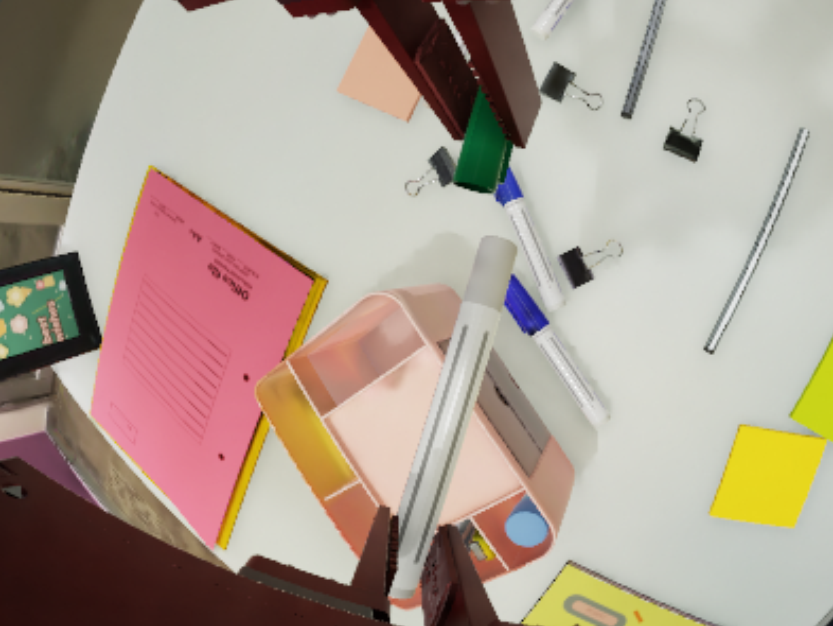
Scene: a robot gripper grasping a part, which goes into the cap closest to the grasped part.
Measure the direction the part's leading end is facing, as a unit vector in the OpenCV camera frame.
[0.29, -0.92, 0.28]
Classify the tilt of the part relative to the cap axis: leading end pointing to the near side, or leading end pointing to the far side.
far side
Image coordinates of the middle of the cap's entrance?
(473,188)
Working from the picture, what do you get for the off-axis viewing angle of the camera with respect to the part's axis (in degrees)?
71
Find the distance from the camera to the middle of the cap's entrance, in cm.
18.4 cm
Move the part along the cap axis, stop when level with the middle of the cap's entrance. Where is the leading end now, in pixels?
(511,194)
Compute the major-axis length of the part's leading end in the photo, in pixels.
39
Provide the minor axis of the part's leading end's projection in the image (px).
13
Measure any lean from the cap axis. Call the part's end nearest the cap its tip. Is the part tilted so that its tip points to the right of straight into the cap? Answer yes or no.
yes
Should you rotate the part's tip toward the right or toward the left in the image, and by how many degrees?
Toward the left, 2°
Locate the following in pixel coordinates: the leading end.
(499,242)
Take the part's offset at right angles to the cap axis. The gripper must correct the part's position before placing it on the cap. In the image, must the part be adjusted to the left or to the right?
To the left
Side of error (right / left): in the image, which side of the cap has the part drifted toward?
Right
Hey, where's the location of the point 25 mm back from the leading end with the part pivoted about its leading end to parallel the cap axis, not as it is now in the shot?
(482,313)
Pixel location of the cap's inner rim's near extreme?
(474,184)
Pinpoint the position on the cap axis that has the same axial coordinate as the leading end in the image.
(462,234)
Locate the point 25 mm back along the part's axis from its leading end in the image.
(480,311)
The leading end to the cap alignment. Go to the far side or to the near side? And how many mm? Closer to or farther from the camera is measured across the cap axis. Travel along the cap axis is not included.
Unclear from this view: somewhere between 7.0 mm to the near side and 12.0 mm to the far side. I'd look again from closer, or from another side.
